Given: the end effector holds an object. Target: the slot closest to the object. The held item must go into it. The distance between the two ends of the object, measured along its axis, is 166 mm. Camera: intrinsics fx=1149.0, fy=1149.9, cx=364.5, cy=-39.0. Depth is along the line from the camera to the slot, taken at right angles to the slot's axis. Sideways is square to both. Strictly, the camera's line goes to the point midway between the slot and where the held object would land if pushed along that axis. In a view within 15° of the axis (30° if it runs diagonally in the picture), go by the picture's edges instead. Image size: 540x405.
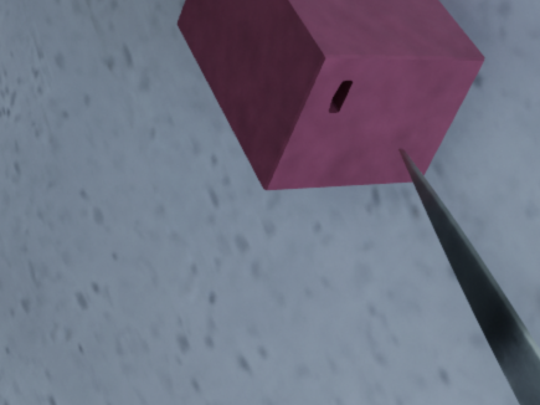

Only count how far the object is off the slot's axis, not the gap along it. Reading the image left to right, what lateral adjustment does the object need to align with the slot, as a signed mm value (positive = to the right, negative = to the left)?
-2.9 mm
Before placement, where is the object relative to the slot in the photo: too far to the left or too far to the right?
It's too far to the right.
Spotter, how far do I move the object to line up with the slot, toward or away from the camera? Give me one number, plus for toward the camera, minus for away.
+6.6 mm
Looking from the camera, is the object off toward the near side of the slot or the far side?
Far side
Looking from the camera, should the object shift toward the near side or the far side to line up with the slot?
Near side
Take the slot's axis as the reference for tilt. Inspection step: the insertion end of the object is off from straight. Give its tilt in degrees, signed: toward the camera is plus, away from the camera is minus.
-3°
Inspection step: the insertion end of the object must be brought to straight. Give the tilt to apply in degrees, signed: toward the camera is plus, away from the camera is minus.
3°
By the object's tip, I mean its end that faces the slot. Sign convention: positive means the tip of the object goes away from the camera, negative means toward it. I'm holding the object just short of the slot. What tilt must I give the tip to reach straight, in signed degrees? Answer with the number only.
-3
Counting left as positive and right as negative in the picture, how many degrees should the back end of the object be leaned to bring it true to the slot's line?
-4°
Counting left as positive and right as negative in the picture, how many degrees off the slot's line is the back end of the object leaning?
4°
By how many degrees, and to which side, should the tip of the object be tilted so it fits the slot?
4° to the left
